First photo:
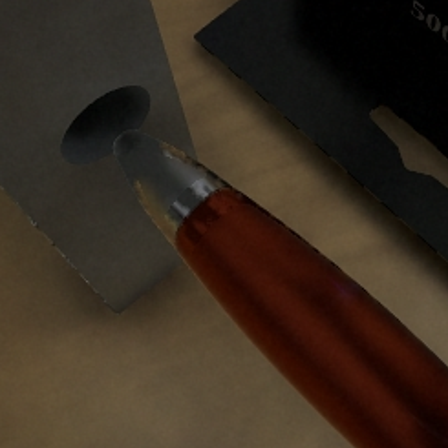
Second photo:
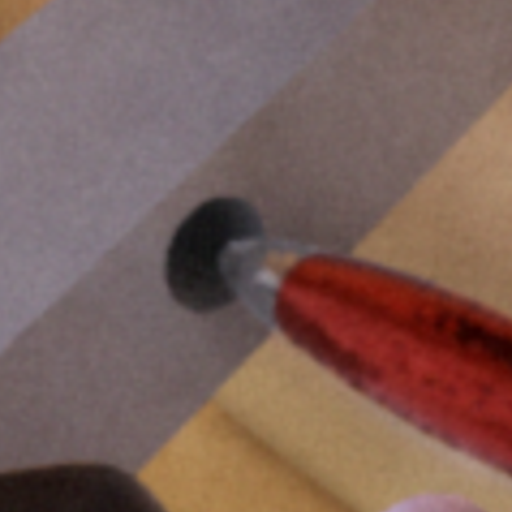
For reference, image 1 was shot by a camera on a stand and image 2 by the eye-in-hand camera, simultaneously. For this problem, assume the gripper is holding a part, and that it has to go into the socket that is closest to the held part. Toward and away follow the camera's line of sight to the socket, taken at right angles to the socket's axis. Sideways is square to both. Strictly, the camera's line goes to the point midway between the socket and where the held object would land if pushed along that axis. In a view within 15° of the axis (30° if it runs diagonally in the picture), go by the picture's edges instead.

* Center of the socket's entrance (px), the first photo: [107, 125]
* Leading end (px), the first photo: [123, 140]
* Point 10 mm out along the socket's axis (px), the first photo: [156, 181]
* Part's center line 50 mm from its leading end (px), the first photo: [437, 440]
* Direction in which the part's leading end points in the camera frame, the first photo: [-0.72, -0.61, 0.34]
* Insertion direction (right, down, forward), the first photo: [-0.67, -0.67, 0.33]
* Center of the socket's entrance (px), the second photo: [216, 254]
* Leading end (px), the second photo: [232, 257]
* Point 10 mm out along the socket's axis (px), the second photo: [273, 282]
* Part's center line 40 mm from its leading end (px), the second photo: [474, 377]
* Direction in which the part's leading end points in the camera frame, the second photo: [-0.67, -0.20, 0.71]
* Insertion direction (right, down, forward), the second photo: [-0.72, -0.22, 0.66]
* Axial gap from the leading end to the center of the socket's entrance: 2.7 mm
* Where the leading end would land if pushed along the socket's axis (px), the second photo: [217, 250]
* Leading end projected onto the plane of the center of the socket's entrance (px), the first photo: [110, 125]
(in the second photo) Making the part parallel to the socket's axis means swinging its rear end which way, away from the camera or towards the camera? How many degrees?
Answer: Away, 5°
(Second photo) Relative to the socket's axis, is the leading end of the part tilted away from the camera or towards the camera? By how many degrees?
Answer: Away, 5°
